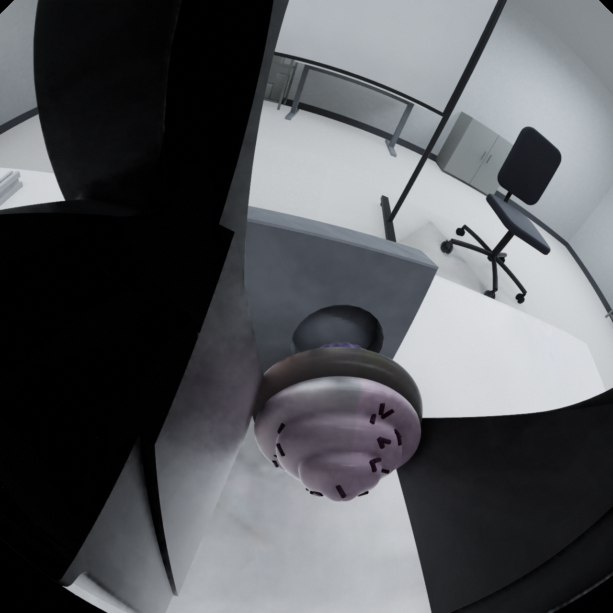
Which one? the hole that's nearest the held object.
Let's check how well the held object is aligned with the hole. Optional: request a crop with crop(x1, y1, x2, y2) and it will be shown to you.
crop(110, 190, 480, 560)
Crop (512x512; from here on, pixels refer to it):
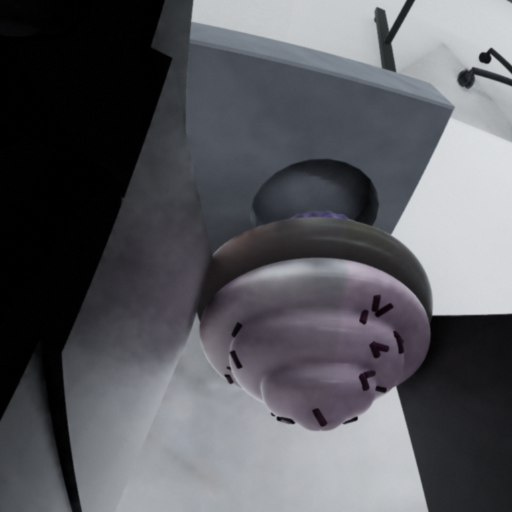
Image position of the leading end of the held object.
[317, 253]
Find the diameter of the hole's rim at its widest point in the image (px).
130 px
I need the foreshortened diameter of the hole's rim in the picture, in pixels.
100 px
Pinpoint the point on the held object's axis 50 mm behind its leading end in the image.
[320, 416]
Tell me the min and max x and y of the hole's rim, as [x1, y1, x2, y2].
[250, 158, 378, 260]
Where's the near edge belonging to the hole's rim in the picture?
[304, 160]
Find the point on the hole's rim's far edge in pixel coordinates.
[324, 258]
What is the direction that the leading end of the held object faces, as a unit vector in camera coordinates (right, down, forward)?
[0.07, -0.43, 0.90]
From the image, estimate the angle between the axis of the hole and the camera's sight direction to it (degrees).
40 degrees
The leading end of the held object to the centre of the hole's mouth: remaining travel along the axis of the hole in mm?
19.9 mm
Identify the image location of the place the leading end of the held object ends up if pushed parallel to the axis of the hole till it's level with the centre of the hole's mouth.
[308, 208]
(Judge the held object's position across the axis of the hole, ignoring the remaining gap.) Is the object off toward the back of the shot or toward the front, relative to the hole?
Toward the front
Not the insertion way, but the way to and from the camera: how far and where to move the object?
2.9 mm farther from the camera
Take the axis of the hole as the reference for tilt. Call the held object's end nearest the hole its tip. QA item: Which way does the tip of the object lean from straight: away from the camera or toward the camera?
The tip leans 7° away from the camera.
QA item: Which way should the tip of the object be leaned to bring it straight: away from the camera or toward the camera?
The tip should be leaned 7° toward the camera.
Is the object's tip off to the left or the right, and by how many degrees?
The right, 5°
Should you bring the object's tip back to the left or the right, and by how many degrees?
The left, 5°
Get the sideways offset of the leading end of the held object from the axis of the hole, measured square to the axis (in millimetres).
3.4 mm
